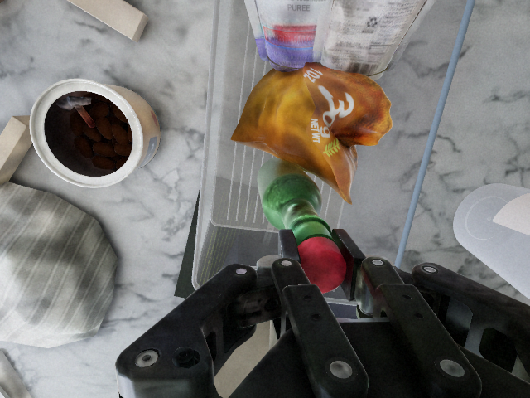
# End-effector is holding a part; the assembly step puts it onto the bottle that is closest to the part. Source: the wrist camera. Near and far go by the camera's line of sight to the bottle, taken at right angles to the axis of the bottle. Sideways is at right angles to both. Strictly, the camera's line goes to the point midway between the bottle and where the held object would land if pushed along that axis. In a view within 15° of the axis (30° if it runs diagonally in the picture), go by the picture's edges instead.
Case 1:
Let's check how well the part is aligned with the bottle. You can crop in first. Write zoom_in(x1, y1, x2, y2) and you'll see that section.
zoom_in(260, 210, 360, 310)
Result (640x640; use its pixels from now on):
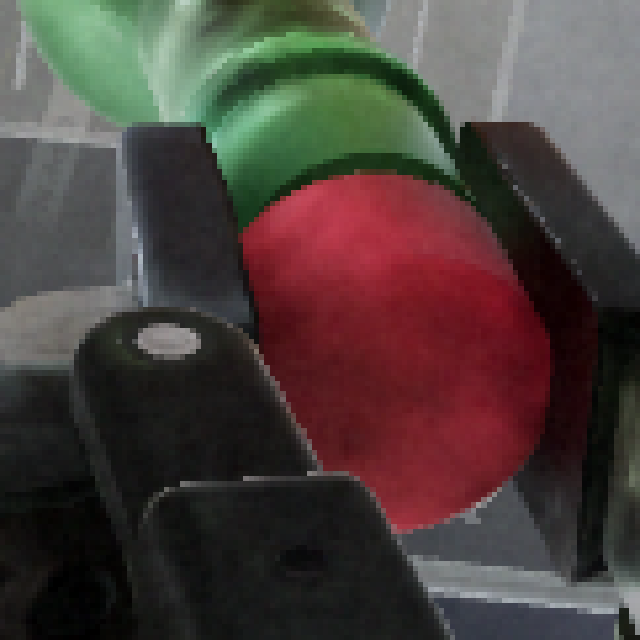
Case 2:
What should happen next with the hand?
Tilt the part's rear end 2° to the right and 4° toward the viewer, pivoting on its leading end. Move the part 2 mm to the right and 1 mm toward the viewer. Then slide it straight on.
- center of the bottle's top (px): (365, 273)
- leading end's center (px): (358, 305)
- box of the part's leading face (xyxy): [208, 171, 507, 432]
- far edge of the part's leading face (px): (416, 418)
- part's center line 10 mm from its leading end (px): (387, 376)
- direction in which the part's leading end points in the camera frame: [-0.06, -0.35, 0.93]
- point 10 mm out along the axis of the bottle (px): (395, 332)
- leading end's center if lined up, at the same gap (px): (374, 291)
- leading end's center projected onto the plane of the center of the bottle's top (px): (349, 287)
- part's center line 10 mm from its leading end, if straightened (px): (388, 367)
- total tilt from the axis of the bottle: 4°
